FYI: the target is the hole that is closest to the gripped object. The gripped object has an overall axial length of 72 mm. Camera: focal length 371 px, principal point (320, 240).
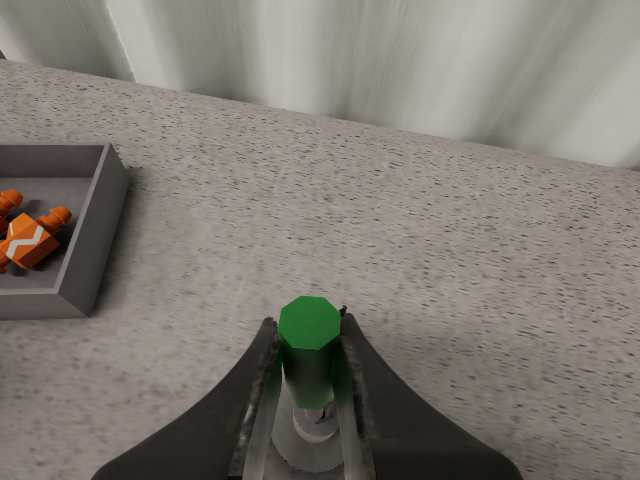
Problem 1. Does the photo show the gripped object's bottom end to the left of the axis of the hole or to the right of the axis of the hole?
left
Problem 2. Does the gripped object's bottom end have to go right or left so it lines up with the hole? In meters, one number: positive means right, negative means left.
0.0025
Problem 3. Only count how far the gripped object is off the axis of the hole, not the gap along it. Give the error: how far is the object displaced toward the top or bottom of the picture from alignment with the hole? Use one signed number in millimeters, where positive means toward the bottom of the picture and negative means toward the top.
+4.9 mm
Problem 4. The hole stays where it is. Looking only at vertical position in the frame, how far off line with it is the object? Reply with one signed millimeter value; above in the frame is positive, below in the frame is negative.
-4.9 mm
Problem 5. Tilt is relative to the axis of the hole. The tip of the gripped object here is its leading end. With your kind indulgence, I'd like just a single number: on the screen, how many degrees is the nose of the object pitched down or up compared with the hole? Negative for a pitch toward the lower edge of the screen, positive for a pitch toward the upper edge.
-11.9°
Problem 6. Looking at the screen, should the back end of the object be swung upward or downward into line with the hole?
downward
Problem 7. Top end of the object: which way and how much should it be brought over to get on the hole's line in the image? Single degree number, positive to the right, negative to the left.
3.7°
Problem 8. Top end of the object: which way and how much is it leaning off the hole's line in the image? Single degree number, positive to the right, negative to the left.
-3.7°
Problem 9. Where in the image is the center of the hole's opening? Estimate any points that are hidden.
(319, 406)
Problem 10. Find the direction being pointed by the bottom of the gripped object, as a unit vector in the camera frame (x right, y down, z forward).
[0.01, 0.70, 0.72]
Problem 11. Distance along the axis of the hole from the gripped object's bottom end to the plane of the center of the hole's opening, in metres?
Hard to tell when looking along the axis: roughly 0.0000 to 0.0080 m. A side view would settle it.
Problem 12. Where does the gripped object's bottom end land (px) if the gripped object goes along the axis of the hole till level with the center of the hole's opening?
(313, 419)
